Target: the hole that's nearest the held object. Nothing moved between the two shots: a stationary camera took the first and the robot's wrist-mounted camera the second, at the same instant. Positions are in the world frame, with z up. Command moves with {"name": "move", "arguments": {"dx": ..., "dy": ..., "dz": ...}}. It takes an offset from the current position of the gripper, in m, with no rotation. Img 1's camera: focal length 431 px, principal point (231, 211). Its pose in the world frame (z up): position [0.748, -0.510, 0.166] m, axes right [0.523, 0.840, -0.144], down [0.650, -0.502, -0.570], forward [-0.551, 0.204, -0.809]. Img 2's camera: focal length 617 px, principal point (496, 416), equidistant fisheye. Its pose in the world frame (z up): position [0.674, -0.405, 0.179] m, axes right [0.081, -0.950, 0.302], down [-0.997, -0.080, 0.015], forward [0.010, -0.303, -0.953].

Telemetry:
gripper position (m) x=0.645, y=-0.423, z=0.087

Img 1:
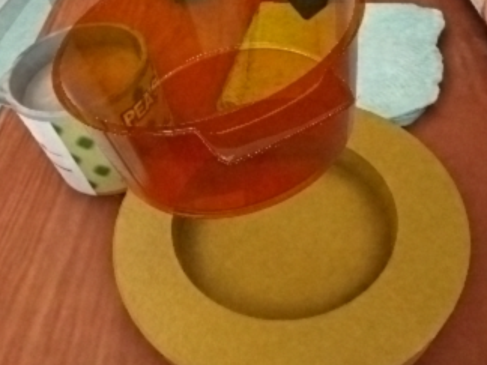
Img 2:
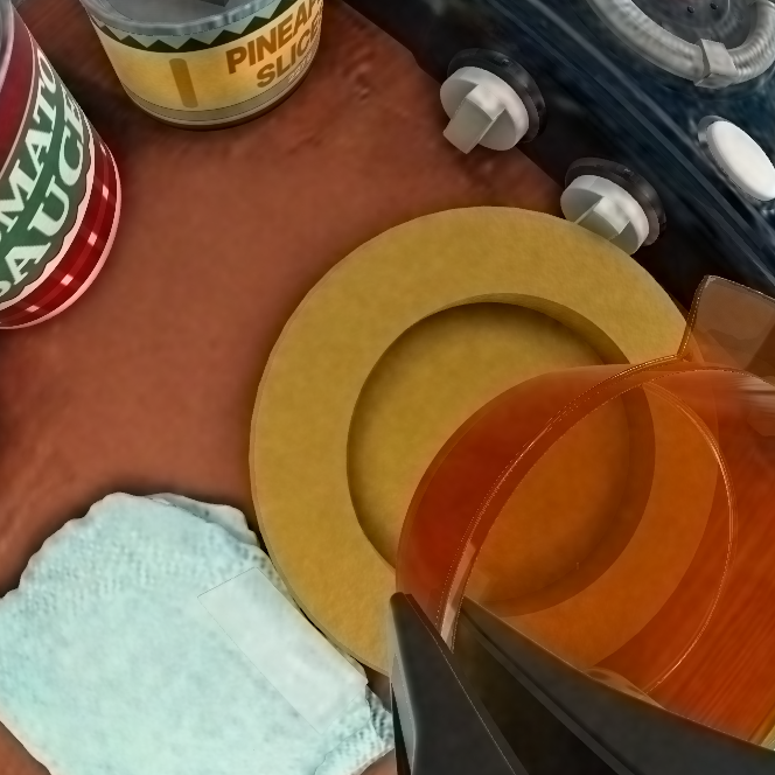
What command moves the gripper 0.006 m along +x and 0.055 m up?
{"name": "move", "arguments": {"dx": 0.006, "dy": 0.000, "dz": 0.055}}
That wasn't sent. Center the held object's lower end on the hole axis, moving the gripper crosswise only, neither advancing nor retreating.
{"name": "move", "arguments": {"dx": 0.019, "dy": 0.005, "dz": 0.000}}
